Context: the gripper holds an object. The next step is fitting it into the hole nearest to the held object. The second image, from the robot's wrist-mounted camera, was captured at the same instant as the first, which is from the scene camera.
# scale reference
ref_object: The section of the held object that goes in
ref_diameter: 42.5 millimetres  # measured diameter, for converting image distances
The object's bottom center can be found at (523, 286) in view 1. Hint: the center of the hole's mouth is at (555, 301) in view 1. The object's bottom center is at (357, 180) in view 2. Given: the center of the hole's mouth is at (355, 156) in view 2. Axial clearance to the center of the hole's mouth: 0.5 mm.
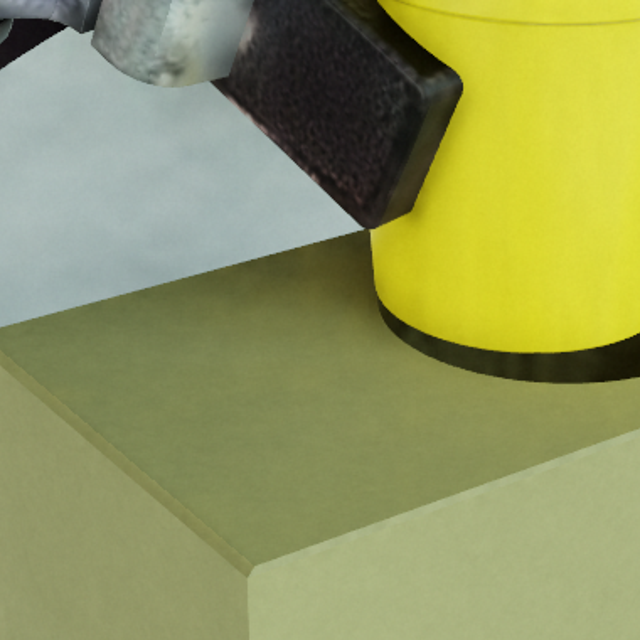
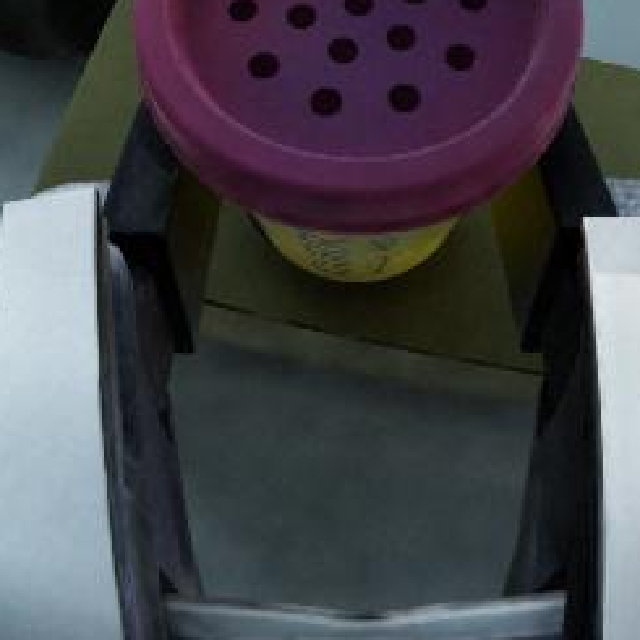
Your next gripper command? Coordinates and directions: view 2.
Move the object 4.9 mm away from the camera. Then guide it straight in.
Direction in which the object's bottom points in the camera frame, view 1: [-0.03, 0.89, 0.46]
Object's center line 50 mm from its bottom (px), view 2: (358, 8)
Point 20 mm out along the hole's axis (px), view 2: (356, 103)
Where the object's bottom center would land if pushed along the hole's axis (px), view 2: (357, 182)
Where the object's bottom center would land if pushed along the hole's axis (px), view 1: (523, 290)
